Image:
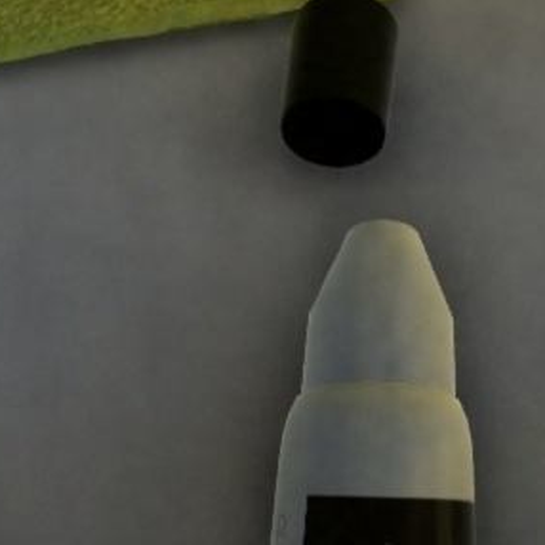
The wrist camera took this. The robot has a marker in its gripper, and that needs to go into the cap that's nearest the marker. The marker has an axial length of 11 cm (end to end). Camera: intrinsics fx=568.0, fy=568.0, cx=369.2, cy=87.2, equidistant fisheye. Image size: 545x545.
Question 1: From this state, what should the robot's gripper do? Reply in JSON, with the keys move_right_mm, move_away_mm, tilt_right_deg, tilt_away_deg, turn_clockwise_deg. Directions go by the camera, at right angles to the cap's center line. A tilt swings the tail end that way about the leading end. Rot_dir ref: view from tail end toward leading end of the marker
{"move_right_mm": -7.2, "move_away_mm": 5.9, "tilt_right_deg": -1, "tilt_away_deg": 0, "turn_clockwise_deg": 0}
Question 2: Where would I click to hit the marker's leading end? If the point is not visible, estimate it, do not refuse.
(382, 239)
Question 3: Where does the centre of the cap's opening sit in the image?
(332, 132)
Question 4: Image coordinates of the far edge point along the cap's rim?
(331, 165)
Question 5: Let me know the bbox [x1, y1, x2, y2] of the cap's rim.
[281, 95, 385, 165]
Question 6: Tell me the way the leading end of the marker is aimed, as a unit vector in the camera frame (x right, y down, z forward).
[0.04, -0.68, 0.73]
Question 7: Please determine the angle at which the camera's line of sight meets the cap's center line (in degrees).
48
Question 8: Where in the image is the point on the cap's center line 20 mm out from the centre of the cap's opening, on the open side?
(318, 256)
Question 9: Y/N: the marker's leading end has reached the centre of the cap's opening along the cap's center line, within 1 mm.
no
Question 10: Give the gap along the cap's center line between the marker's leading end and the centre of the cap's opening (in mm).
21
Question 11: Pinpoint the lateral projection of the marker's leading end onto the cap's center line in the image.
(317, 260)
